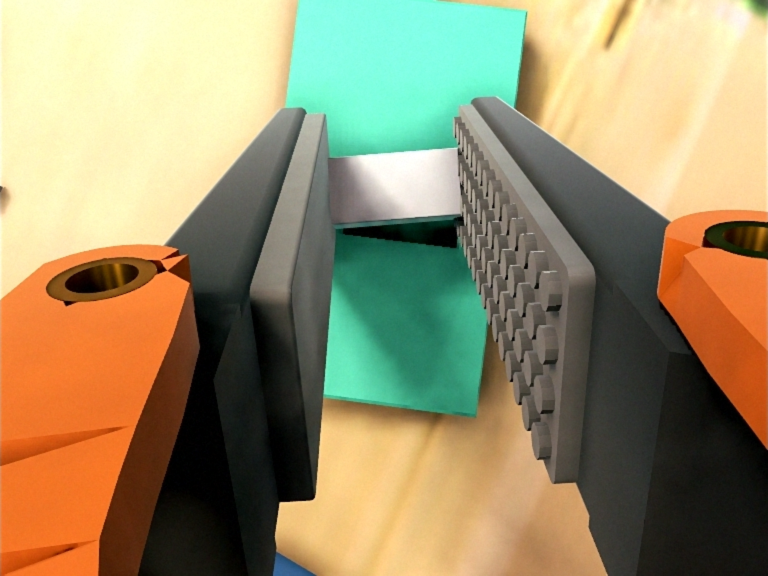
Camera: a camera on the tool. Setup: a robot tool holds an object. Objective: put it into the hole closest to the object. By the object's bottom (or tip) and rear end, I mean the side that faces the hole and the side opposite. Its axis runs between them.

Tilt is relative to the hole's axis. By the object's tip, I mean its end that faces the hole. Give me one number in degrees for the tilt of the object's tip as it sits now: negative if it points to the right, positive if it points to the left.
+3.2°
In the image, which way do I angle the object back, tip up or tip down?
Tip down
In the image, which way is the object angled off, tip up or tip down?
Tip up
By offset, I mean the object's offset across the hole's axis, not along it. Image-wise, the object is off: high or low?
High
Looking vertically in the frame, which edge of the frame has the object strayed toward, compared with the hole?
The top edge
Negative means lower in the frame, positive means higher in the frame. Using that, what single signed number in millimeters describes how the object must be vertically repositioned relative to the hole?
-2.1 mm
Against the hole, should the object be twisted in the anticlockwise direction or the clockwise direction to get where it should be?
clockwise
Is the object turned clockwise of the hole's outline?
No.
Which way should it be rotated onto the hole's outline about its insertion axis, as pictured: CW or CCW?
CW
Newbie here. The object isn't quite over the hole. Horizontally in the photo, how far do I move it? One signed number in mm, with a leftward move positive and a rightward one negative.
-1.7 mm
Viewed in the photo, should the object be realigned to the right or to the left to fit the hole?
Right
